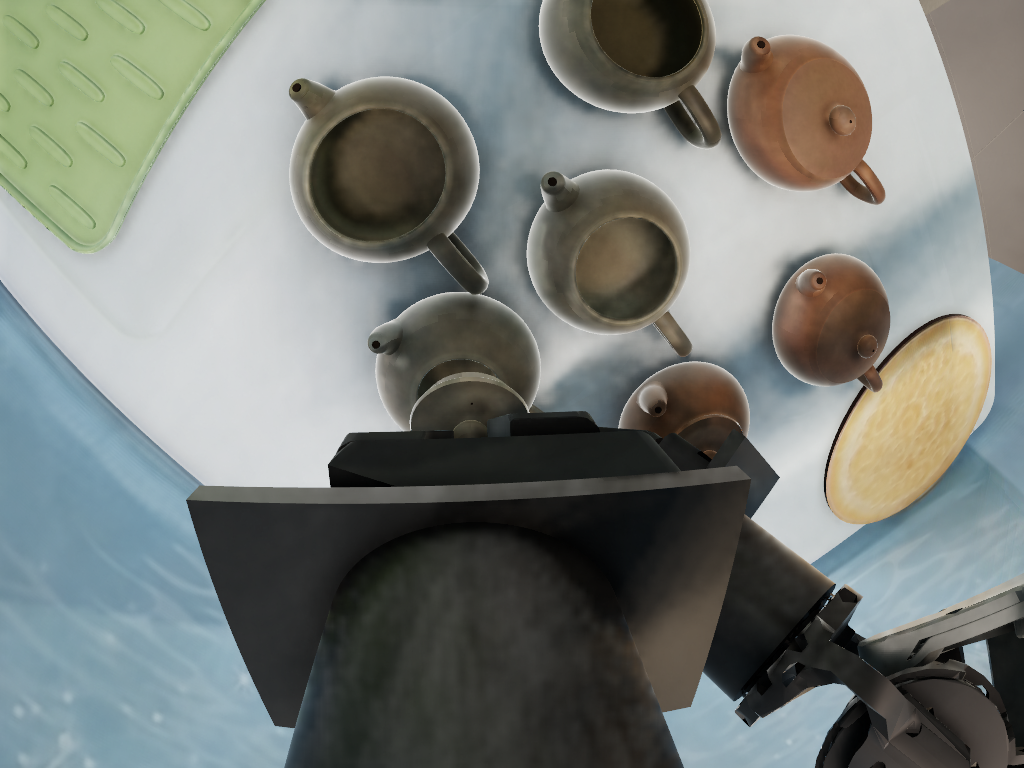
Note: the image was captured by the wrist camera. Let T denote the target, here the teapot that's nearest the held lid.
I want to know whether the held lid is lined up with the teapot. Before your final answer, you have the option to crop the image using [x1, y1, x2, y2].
[320, 210, 580, 470]
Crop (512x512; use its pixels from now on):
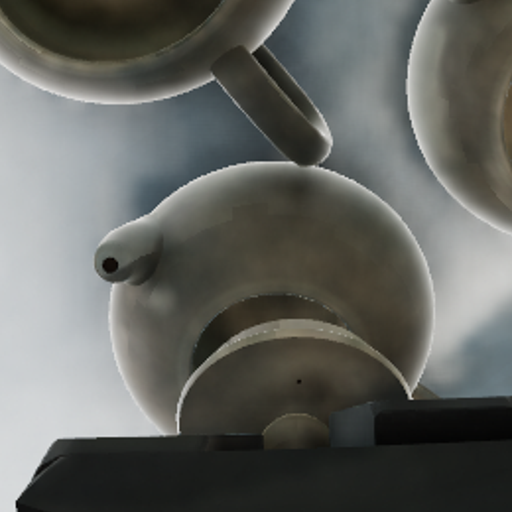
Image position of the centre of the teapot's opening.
(276, 371)
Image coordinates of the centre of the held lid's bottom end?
(294, 390)
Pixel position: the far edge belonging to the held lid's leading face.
(298, 455)
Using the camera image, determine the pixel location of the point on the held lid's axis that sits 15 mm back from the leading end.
(296, 444)
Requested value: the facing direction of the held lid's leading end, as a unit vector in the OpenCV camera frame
[-0.09, -0.63, 0.77]
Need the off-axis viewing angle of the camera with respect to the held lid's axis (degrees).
42 degrees
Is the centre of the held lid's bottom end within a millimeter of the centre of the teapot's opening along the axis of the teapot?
No
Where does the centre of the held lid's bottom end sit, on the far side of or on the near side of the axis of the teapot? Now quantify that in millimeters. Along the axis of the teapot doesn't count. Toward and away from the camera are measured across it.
Near side, 15.8 mm
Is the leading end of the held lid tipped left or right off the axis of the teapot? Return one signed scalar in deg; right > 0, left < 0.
1
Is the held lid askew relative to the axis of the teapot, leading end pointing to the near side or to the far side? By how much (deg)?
Near side, 10 degrees
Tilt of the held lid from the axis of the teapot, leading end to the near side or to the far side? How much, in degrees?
Near side, 10 degrees
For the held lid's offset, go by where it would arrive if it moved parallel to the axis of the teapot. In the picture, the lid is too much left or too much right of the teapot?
Too much right
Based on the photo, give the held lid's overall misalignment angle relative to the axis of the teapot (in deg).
10 degrees
